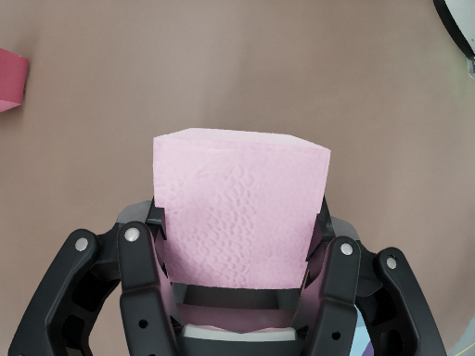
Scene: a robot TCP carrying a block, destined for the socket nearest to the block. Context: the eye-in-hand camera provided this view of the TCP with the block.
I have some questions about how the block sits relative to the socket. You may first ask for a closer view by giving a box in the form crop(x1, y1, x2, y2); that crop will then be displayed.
crop(100, 86, 370, 356)
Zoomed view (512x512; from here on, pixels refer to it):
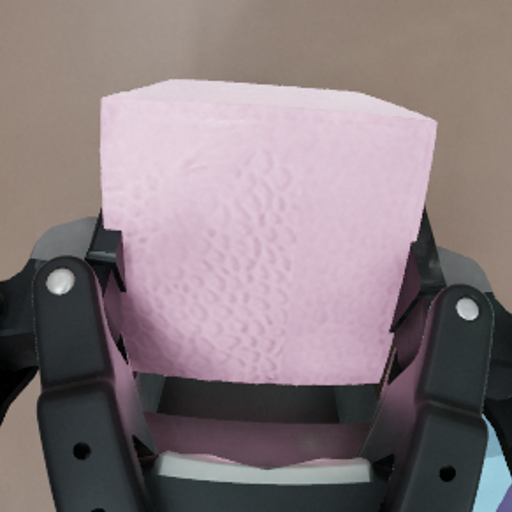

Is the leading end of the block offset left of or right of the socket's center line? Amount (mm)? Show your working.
Leading end at (251, 310), socket at (257, 339)
Gap along the axis ≈ 9.3 mm
Pushed straight in, it lands at (248, 335)
Its miss has a component of 8.9 px left
Scale that way ≈ 3.42 px/mm
Offset = 8.9 / 3.42 = 2.6 mm
Final answer: Left, 2.6 mm

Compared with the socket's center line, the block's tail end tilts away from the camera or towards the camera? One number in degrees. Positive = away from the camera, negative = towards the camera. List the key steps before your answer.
Leading end at (251, 310)
50 mm back along its center line: (263, 134)
If it were straight, that would be at (267, 136)
The difference has a component of 2.0 px away from the camera
At about 0.91 px/mm, that's 2.0 / 0.91 = 2.2 mm
Its tail end leans asin(2.2 / 50) = 3° that way, so its leading end points towards the camera
Final answer: 3

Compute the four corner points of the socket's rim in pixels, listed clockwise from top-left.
(171, 274), (343, 287), (384, 423), (125, 408)

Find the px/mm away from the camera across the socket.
2.1

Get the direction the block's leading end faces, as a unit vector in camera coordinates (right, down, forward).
[-0.07, 0.96, 0.26]
